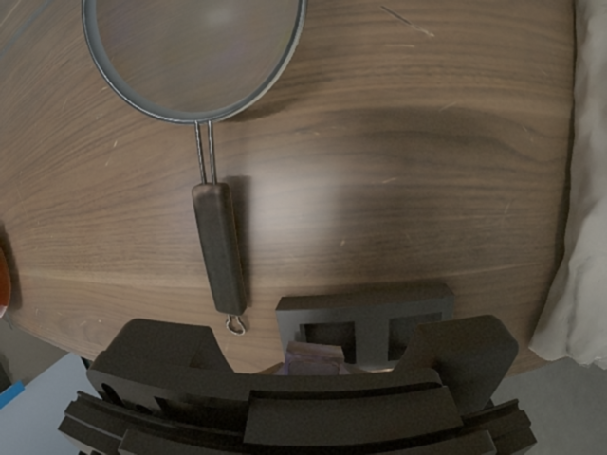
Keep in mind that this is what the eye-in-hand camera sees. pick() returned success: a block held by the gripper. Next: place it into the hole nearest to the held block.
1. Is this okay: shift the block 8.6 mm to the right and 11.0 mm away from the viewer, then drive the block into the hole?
No. That move goes the wrong way. Tilt the block's back end 5° to the left and 17° away from the viewer, pivoting on its leading end. Twist it 13° anticlockwise, as seen from its back end. Move the block 8.6 mm to the right and 11.0 mm toward the viewer. Then slide it straight in.

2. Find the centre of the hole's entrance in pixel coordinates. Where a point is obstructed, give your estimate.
(328, 345)

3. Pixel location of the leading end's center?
(311, 366)

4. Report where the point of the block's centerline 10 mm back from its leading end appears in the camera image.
(311, 373)

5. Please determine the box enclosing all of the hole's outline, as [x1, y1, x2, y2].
[298, 321, 356, 365]

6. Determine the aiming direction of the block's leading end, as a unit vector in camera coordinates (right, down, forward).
[0.02, 0.08, 1.00]

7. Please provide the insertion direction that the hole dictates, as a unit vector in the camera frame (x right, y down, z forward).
[0.14, -0.21, 0.97]

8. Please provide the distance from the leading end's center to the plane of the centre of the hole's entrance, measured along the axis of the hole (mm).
10.6 mm

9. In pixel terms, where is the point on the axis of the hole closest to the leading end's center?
(327, 355)

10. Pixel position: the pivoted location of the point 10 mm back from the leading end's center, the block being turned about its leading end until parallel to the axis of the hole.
(309, 377)
